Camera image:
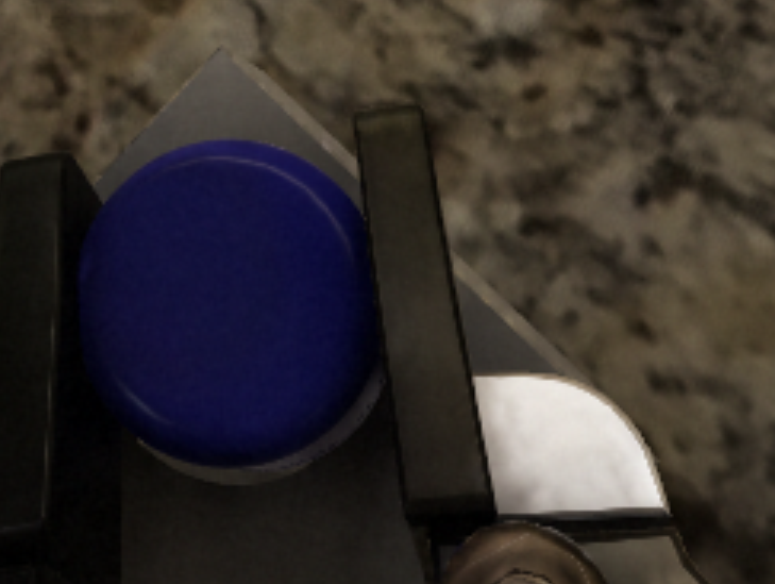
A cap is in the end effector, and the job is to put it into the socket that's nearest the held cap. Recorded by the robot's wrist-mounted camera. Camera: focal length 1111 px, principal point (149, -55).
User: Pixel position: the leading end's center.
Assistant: (254, 321)

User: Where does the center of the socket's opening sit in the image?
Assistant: (228, 333)

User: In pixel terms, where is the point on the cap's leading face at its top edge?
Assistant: (257, 186)

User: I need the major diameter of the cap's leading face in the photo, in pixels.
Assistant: 286

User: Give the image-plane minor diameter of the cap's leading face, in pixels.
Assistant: 269

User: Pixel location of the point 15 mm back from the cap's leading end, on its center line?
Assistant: (231, 300)

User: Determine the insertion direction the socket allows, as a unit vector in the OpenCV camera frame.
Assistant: [0.24, 0.20, 0.95]

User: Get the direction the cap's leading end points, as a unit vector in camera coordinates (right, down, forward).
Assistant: [0.24, 0.44, 0.87]

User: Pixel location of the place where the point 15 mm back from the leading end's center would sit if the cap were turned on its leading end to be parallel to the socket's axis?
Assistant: (231, 340)

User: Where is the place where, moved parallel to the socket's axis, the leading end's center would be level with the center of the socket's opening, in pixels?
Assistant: (264, 314)

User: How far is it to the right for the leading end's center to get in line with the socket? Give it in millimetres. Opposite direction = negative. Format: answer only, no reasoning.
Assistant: -4.3

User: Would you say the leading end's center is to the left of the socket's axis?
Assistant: No

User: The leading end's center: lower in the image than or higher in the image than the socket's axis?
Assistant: Higher

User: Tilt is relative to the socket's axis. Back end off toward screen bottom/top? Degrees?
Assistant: Toward screen top, 14°

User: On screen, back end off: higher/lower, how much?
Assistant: Higher, 14°
